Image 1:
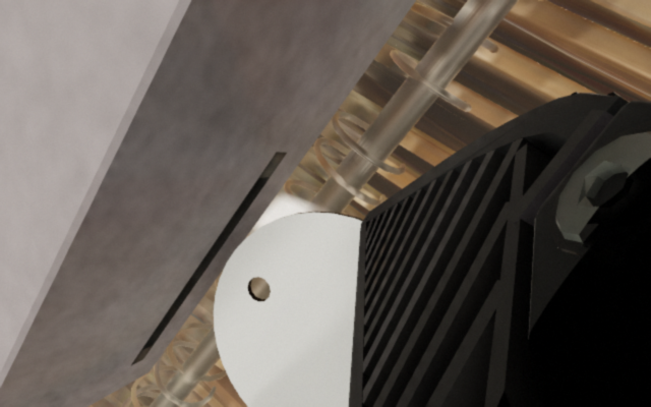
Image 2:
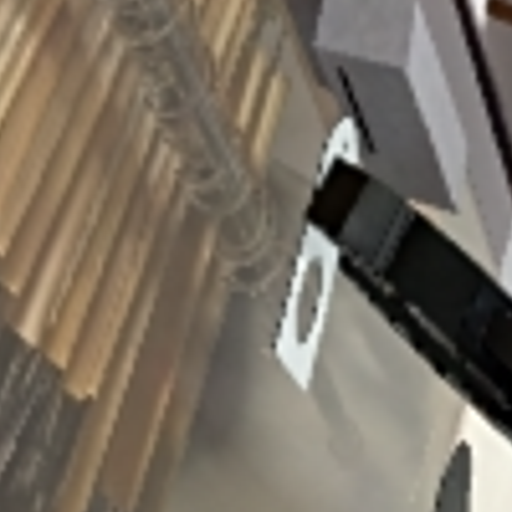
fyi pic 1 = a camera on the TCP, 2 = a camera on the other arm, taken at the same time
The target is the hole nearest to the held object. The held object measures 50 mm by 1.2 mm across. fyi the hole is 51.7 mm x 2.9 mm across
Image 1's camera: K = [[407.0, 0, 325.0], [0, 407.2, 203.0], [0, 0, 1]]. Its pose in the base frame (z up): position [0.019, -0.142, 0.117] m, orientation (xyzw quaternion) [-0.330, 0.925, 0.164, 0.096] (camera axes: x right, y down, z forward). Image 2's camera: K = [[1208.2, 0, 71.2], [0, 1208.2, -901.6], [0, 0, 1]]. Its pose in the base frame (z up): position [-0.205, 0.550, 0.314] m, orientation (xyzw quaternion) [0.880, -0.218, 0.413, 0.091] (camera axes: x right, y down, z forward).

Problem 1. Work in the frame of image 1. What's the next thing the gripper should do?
Tilt the held object's rear end 10° to the left, pivoting on its leading end. Roll it 2° anticlockwise, as seen from its rear end. Move the held object 6 mm to the left. Then slide it straight in.
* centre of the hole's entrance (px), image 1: (199,272)
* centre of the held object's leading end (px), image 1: (227,262)
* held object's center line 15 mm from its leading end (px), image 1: (284,307)
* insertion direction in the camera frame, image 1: [-0.68, -0.68, 0.27]
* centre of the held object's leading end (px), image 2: (351,121)
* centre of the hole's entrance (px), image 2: (356,111)
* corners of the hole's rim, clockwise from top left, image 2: (340,75), (346,77), (373,146), (367,144)
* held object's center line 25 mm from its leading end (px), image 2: (335,186)
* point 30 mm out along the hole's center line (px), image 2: (343,188)
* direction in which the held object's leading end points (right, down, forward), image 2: [0.44, -0.56, 0.70]
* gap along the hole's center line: 2 mm
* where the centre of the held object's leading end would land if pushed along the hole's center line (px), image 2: (352,115)
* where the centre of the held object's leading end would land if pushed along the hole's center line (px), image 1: (220,254)
